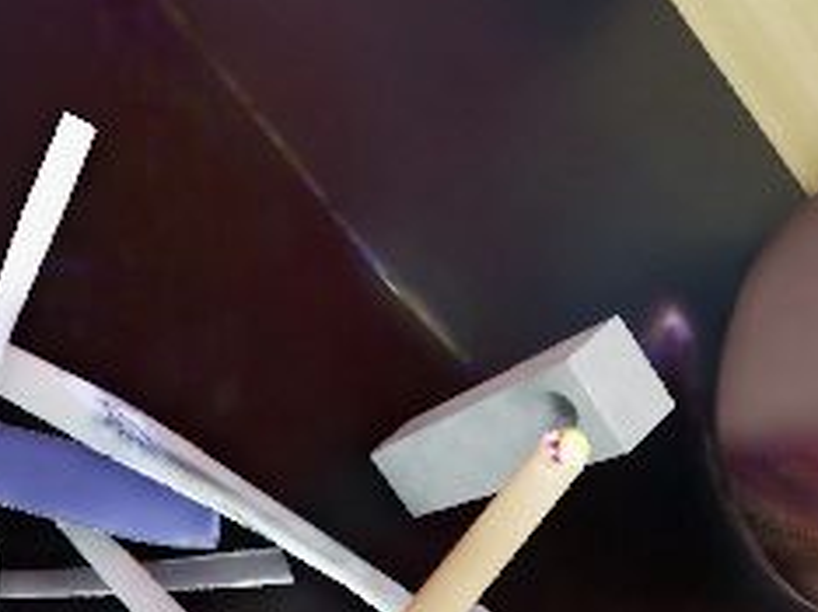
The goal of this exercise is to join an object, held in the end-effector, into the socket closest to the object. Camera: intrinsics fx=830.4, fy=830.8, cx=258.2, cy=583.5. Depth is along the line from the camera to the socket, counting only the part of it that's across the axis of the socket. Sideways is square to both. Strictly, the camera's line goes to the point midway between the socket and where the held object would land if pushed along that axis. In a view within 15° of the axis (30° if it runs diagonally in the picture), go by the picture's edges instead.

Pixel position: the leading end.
(573, 439)
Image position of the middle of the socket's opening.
(555, 413)
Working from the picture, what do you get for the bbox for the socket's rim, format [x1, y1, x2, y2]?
[533, 390, 578, 435]
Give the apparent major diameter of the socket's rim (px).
53 px
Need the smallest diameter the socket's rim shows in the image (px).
37 px
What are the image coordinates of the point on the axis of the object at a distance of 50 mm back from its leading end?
(451, 592)
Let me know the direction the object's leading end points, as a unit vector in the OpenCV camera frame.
[0.61, -0.60, 0.51]
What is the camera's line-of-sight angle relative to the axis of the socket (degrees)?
48 degrees
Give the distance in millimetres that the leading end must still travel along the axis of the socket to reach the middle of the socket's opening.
4 mm
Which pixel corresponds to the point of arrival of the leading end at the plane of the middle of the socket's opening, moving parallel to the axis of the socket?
(584, 429)
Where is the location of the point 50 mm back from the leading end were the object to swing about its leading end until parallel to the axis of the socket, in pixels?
(410, 595)
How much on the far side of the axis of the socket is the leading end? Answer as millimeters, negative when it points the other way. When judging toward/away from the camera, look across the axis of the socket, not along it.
-2
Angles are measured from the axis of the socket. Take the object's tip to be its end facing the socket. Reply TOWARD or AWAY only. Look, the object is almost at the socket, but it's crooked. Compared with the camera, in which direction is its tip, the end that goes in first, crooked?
AWAY
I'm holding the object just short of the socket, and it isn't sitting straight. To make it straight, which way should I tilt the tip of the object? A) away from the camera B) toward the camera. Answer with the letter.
B
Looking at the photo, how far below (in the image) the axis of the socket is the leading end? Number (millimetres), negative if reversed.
+6
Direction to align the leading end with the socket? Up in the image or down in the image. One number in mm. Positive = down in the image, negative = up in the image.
-6
